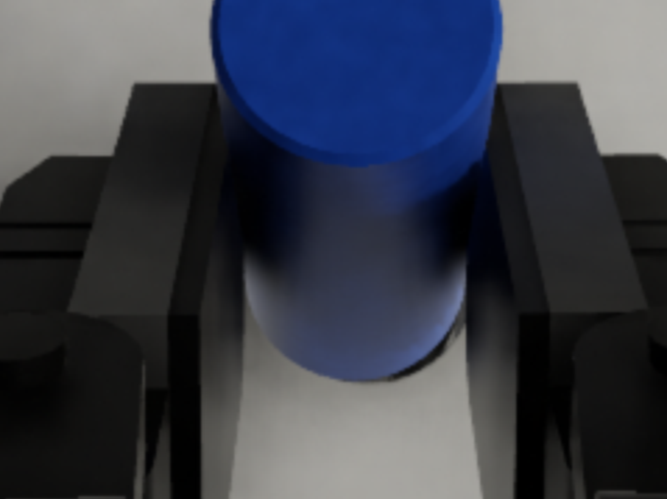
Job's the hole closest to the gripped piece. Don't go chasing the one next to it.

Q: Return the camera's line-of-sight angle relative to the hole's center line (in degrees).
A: 13
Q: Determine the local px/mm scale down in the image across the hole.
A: 12.8
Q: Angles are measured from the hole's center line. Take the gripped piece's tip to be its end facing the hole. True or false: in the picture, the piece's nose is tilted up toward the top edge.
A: False
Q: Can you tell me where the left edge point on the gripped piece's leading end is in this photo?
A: (245, 273)
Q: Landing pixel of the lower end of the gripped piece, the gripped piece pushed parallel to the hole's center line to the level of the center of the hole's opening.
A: (340, 298)
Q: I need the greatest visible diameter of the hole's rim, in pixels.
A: 222
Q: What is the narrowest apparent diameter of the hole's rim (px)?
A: 217
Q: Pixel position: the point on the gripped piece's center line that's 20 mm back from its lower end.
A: (355, 188)
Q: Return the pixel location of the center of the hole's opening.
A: (366, 270)
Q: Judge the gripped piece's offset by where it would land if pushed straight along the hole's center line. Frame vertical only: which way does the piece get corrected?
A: Toward the top
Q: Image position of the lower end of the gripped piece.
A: (355, 272)
